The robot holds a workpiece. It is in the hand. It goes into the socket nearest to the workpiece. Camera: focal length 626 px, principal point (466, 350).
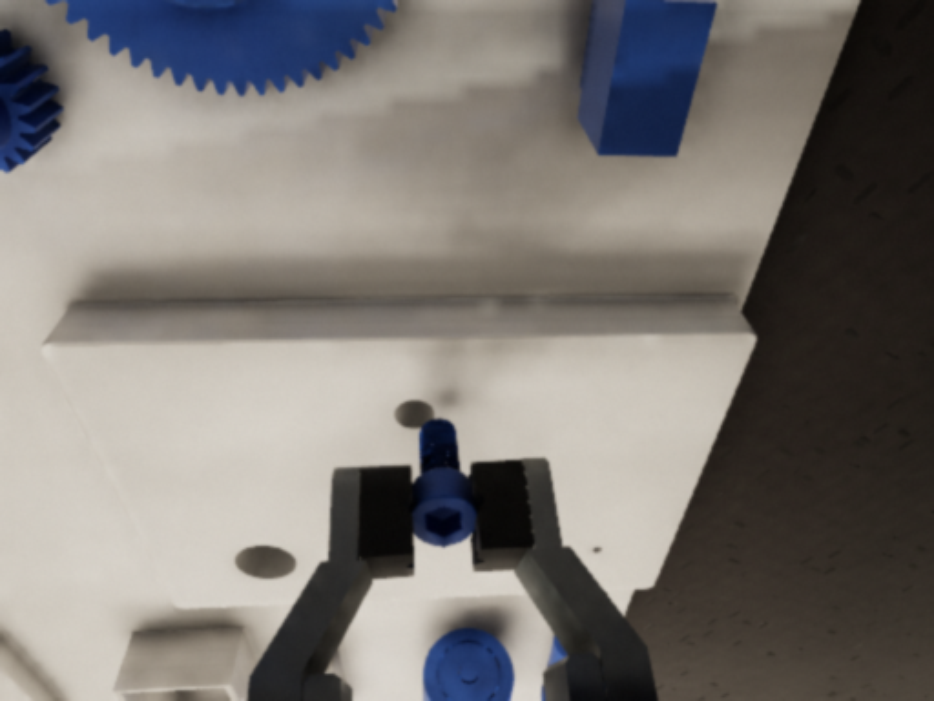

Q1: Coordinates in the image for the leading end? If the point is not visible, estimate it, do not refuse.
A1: (437, 432)
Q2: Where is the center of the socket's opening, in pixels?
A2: (414, 414)
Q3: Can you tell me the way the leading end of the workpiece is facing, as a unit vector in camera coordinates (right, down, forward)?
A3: [-0.08, -0.47, 0.88]
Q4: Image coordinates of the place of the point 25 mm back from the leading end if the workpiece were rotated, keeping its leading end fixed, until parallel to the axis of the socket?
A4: (441, 527)
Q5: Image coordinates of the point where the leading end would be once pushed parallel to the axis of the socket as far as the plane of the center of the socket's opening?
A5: (436, 414)
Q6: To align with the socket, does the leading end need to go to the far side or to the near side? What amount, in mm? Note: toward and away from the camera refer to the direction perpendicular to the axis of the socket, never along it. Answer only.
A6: near side, 0.1 mm
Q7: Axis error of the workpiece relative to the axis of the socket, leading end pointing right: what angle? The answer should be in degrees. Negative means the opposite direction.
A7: -1
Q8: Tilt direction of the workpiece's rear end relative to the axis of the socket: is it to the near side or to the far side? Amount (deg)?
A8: near side, 12 deg
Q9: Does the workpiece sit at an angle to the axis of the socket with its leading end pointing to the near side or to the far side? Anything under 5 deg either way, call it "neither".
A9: far side
